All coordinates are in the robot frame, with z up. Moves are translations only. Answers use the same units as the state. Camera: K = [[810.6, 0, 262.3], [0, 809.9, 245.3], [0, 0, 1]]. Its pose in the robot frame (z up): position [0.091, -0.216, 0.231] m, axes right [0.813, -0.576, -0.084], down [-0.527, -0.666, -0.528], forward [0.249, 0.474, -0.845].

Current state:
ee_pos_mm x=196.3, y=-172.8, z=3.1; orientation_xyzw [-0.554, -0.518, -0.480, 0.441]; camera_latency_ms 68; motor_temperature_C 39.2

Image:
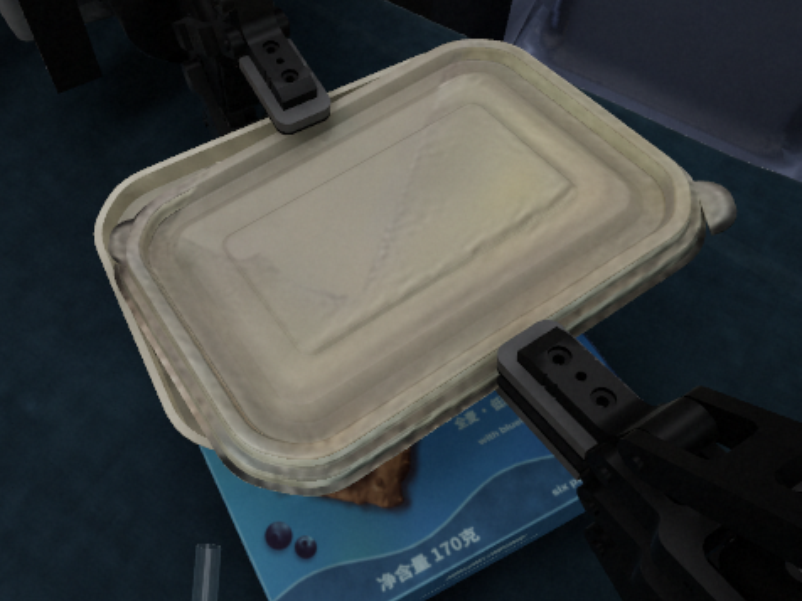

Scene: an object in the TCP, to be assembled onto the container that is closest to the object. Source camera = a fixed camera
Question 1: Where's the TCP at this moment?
x=196.3, y=-172.8, z=3.1
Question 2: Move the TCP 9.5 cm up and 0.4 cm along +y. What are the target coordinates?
x=196.3, y=-168.8, z=98.1
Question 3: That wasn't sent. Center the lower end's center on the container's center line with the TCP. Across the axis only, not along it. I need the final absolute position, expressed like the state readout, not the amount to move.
x=190.8, y=-156.5, z=3.1
